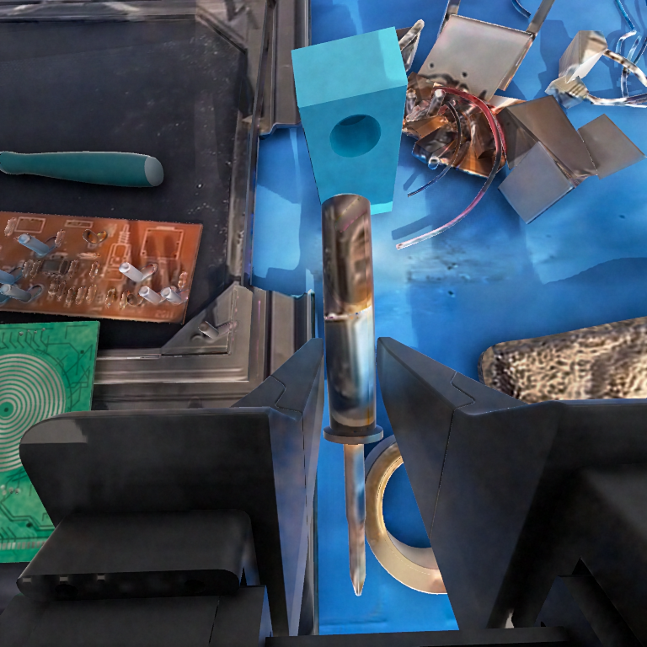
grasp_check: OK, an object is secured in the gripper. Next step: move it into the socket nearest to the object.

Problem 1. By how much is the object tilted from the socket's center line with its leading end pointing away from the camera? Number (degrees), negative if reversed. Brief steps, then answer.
If it were straight, the object would be seen about 55° from end-on
It's seen about 65° from end-on
Its rear end leans 65 - 55 = 10° away from the camera, so its leading end points towards the camera
So: -10

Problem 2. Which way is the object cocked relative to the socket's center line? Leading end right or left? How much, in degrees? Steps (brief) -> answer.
Leading end at x=345, y=201
50 mm back along its center line: x=350, y=344
If it were straight, that would be at x=366, y=340
The difference has a component of 18.9 px left
At about 3.08 px/mm, that's 18.9 / 3.08 = 6.1 mm
Its rear end leans asin(6.1 / 50) = 7° that way, so its leading end points right
So: Right, 7°

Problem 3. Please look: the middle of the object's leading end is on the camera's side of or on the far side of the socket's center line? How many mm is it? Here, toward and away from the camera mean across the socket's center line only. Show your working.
Leading end at x=345, y=201, socket at x=355, y=137
Gap along the axis ≈ 29.0 mm
Pushed straight in, it lands at x=335, y=135
Its miss has a component of 7.1 px towards the camera
Scale that way ≈ 2.1 px/mm
Offset = 7.1 / 2.1 = 3.4 mm
So: Camera's side, 3.4 mm

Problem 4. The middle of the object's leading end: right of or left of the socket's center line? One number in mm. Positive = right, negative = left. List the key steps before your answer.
Leading end at x=345, y=201, socket at x=355, y=137
Gap along the axis ≈ 29.0 mm
Pushed straight in, it lands at x=335, y=135
Its miss has a component of 19.3 px left
Scale that way ≈ 2.69 px/mm
Offset = 19.3 / 2.69 = 7.2 mm
So: -7.2

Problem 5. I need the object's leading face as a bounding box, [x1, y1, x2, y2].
[321, 190, 369, 212]
